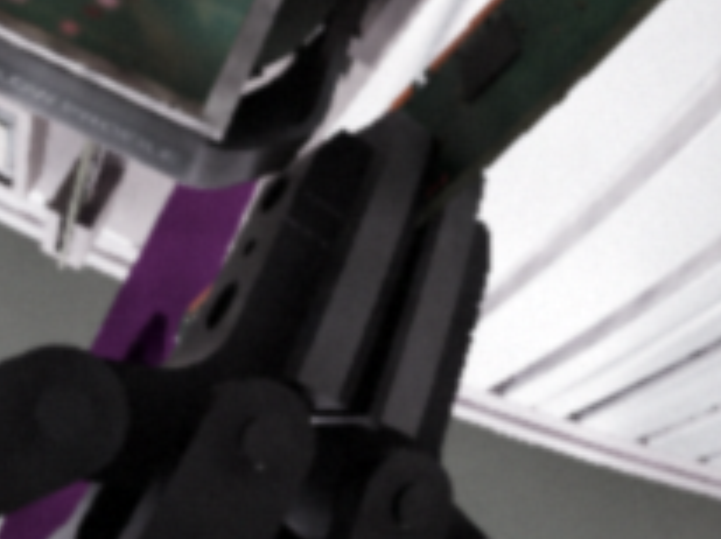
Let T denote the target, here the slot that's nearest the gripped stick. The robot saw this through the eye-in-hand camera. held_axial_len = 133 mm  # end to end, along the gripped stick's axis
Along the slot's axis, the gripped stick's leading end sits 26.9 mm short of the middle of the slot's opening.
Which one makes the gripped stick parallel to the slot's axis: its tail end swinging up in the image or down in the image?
Down
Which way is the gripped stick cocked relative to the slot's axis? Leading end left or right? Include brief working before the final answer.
Leading end at (169, 371)
50 mm back along its center line: (327, 226)
If it were straight, that would be at (248, 291)
The difference has a component of 91.0 px right
At about 6.76 px/mm, that's 91.0 / 6.76 = 13.5 mm
Its tail end leans asin(13.5 / 50) = 16° that way, so its leading end points left
Final answer: Left
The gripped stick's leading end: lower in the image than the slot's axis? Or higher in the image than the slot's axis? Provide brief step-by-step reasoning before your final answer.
Leading end at (169, 371), slot at (133, 378)
Gap along the axis ≈ 26.9 mm
Pushed straight in, it lands at (144, 395)
Its miss has a component of 15.9 px down in the image
Scale that way ≈ 4.23 px/mm
Offset = 15.9 / 4.23 = 3.8 mm
Final answer: Lower
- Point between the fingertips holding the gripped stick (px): (386, 201)
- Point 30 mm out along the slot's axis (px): (158, 347)
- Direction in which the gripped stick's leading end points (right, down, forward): [-0.55, 0.65, 0.53]
